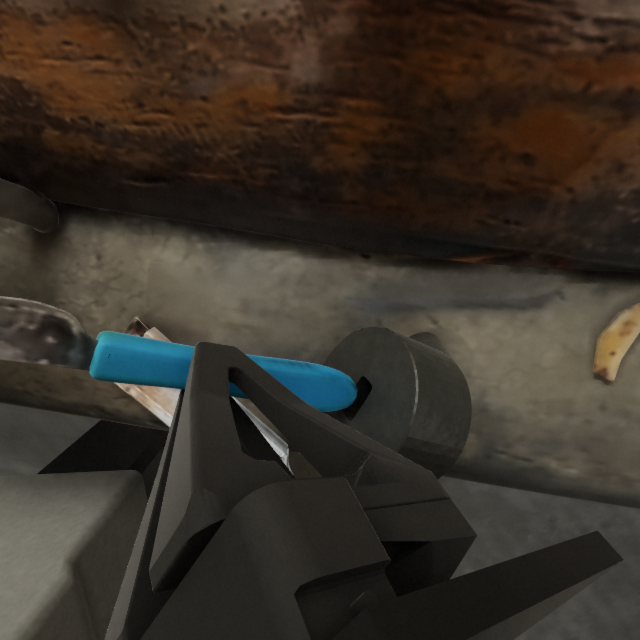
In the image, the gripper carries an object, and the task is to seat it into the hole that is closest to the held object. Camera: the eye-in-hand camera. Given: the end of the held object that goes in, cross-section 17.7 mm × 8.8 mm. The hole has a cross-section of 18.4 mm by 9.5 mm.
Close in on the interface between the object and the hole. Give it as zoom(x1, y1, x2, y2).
zoom(270, 350, 410, 490)
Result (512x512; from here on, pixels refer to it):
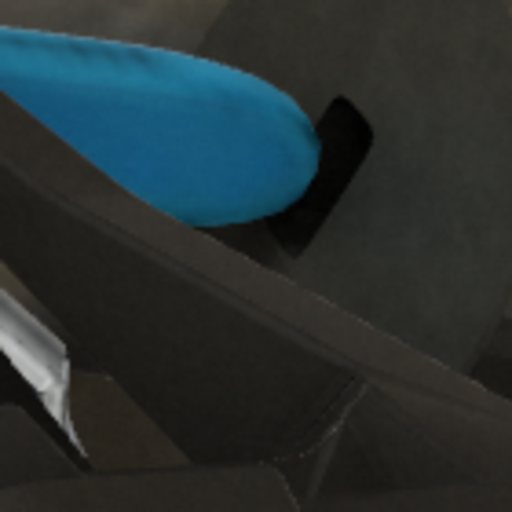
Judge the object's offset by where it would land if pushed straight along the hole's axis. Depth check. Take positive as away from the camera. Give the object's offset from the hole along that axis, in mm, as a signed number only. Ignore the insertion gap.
+2
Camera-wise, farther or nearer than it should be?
Farther
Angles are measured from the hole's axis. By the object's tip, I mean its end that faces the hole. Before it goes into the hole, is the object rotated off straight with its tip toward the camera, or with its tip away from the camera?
It's rotated with its tip away from the camera.
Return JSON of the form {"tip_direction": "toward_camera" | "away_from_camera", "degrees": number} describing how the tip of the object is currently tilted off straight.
{"tip_direction": "away_from_camera", "degrees": 2}
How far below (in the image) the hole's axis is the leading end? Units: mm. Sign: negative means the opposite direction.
-1
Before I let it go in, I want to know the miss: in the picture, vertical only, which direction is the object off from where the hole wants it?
Up
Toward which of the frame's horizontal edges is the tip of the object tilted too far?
Toward the top edge
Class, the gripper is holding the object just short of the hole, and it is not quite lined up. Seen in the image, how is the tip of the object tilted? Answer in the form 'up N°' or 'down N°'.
up 6°
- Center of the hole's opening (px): [317, 176]
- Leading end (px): [299, 158]
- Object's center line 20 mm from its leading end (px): [162, 137]
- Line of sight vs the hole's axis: 49°
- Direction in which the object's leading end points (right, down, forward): [0.78, 0.21, 0.60]
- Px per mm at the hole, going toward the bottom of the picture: 8.9
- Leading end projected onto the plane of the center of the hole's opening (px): [311, 161]
